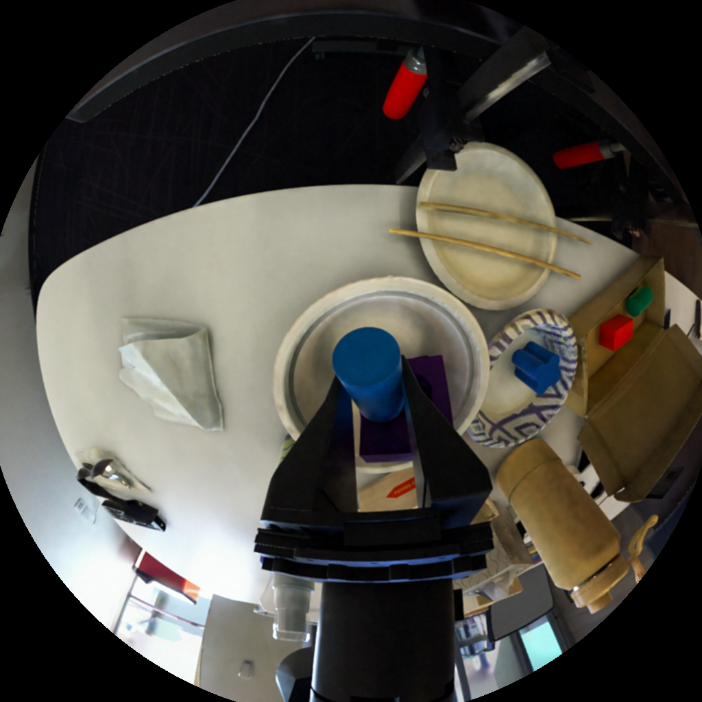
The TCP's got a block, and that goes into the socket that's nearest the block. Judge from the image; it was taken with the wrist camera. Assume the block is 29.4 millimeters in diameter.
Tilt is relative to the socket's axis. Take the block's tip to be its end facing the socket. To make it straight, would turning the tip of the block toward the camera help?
Yes
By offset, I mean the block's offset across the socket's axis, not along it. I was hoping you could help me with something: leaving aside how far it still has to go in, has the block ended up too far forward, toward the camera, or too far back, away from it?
forward
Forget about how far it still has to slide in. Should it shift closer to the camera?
No
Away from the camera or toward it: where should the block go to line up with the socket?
Away from it
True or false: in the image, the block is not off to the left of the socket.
False
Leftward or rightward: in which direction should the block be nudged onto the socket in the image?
Rightward
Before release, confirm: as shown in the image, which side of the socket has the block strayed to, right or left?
Left
